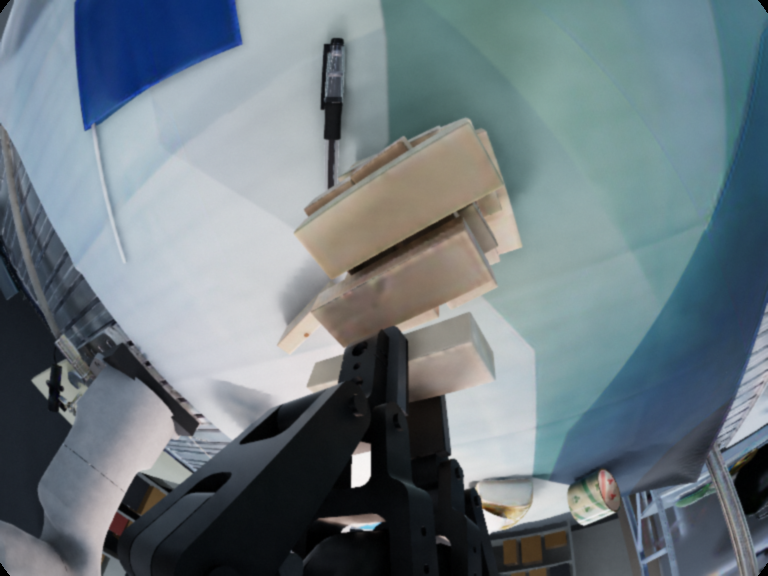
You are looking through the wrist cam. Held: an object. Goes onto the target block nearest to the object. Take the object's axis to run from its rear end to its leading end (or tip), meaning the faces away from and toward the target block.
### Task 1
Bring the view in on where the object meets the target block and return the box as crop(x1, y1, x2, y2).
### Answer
crop(280, 170, 580, 470)
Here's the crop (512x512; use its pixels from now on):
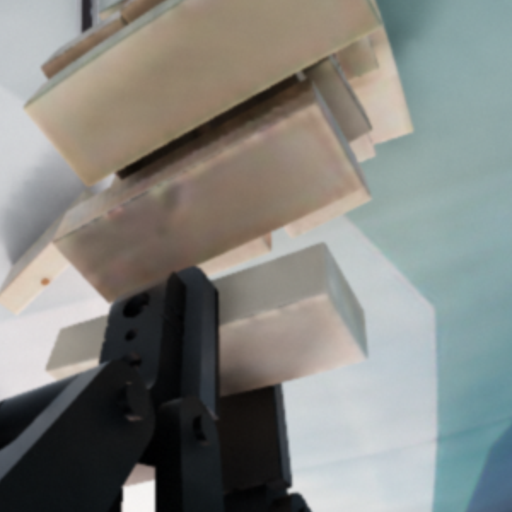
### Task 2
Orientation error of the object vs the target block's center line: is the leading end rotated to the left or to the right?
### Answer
Right
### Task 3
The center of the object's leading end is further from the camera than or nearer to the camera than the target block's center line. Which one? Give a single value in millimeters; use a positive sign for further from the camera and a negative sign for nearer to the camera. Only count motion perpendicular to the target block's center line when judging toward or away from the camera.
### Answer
23.3
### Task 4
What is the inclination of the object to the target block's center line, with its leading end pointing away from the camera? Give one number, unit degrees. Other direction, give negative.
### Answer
-5
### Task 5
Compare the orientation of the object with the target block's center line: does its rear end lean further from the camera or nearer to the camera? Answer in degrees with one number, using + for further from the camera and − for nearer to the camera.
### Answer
5
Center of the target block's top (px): (197, 218)
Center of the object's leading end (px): (201, 322)
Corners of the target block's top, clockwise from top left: (47, 242), (316, 97), (368, 189), (108, 307)
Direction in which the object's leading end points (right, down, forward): [0.16, -0.61, 0.78]
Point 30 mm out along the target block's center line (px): (182, 308)
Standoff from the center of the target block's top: 10.7 mm
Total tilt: 5°
